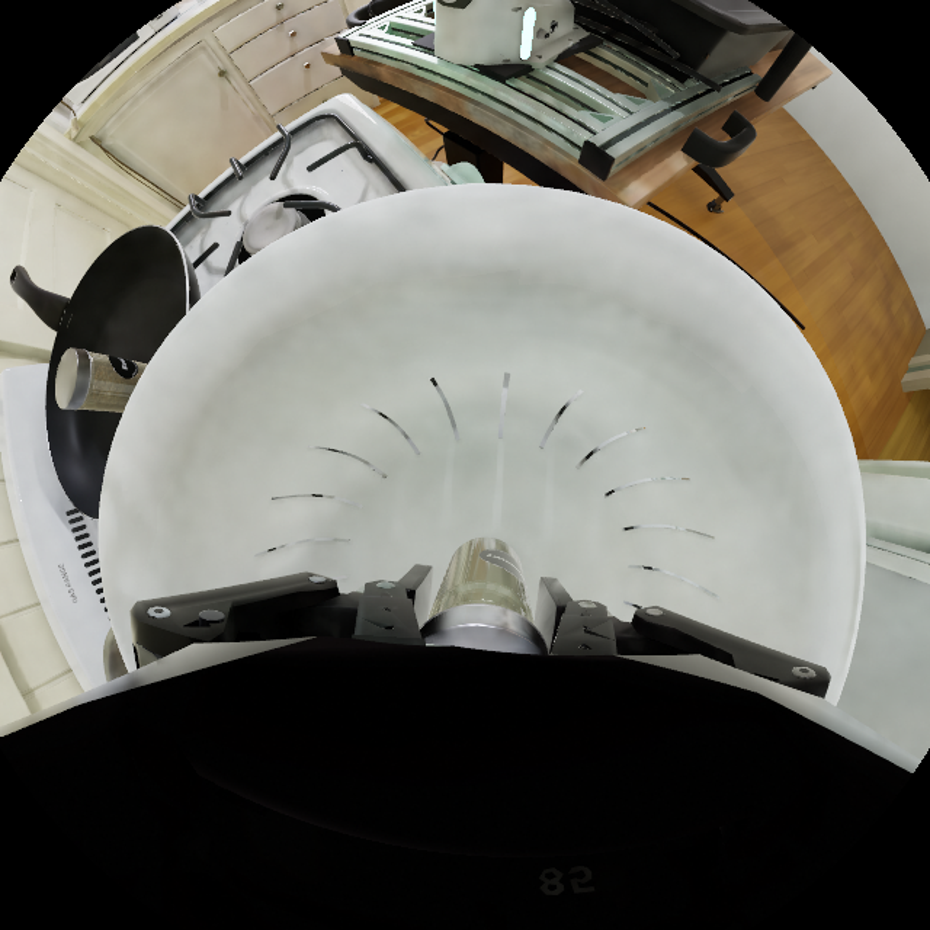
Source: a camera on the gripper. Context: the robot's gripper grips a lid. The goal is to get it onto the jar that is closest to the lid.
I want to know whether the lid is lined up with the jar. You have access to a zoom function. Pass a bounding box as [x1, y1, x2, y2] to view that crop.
[330, 520, 550, 740]
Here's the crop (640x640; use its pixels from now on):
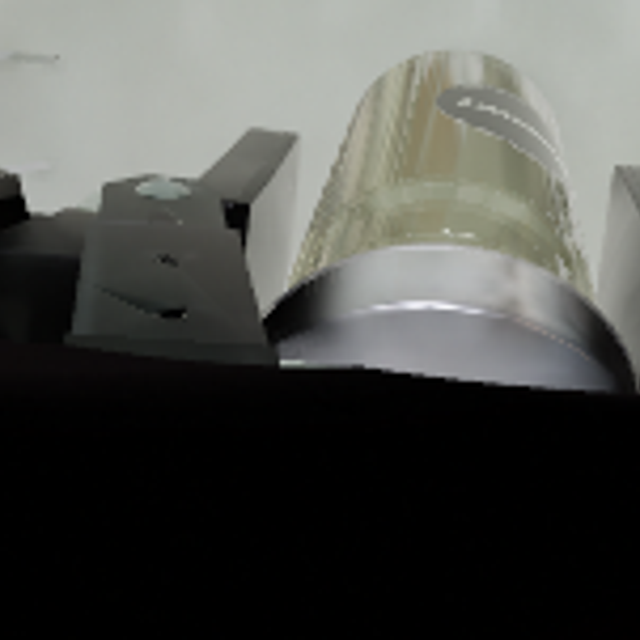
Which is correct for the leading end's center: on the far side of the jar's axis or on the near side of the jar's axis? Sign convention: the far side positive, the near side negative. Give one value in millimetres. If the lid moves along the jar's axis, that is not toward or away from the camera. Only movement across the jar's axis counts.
-4.5
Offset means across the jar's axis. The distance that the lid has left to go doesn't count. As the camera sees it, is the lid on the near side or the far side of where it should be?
the near side
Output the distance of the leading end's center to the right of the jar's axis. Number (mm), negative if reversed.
0.3
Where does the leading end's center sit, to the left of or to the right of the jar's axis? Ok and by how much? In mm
right, 0.3 mm
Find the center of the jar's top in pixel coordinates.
(435, 368)
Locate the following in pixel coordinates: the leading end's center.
(433, 419)
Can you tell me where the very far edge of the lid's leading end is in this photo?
(419, 567)
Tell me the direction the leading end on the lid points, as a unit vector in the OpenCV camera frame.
[0.06, -0.06, 1.00]
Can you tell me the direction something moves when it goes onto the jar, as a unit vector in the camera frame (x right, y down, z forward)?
[0.08, -0.05, 1.00]
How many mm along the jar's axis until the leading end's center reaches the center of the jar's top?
19.1 mm
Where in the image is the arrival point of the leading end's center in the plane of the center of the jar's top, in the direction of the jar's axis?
(440, 339)
